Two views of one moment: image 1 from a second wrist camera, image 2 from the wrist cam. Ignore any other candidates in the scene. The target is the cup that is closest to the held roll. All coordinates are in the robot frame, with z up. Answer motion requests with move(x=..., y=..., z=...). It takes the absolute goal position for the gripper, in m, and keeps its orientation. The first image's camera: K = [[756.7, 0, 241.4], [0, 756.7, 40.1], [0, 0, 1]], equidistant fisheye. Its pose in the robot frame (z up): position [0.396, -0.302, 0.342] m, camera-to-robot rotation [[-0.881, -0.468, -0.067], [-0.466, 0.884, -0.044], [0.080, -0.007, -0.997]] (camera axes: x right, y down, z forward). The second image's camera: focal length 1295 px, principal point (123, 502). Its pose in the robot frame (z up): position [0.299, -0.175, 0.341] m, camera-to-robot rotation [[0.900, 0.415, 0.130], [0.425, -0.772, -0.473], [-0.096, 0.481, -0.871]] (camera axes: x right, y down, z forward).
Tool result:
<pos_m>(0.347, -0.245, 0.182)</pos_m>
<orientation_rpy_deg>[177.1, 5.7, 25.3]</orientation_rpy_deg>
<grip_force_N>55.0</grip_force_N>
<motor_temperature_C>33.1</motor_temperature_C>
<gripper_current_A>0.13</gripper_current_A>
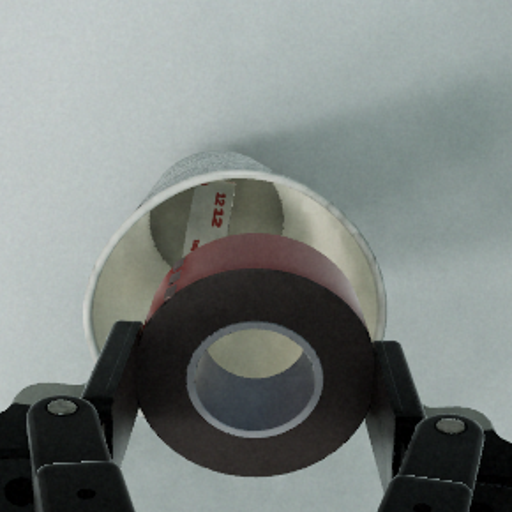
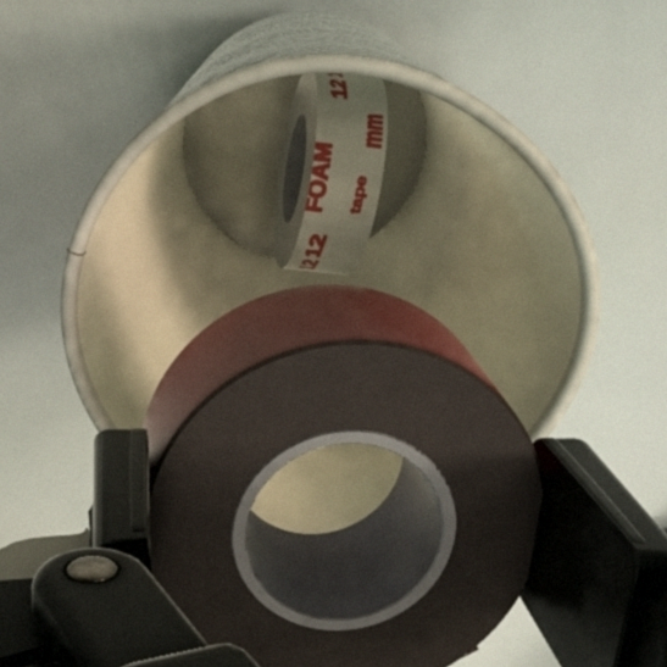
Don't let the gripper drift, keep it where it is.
move(x=0.347, y=-0.245, z=0.182)

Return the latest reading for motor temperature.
33.1 C

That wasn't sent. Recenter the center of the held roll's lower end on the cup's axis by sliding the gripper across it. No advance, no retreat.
move(x=0.345, y=-0.237, z=0.182)
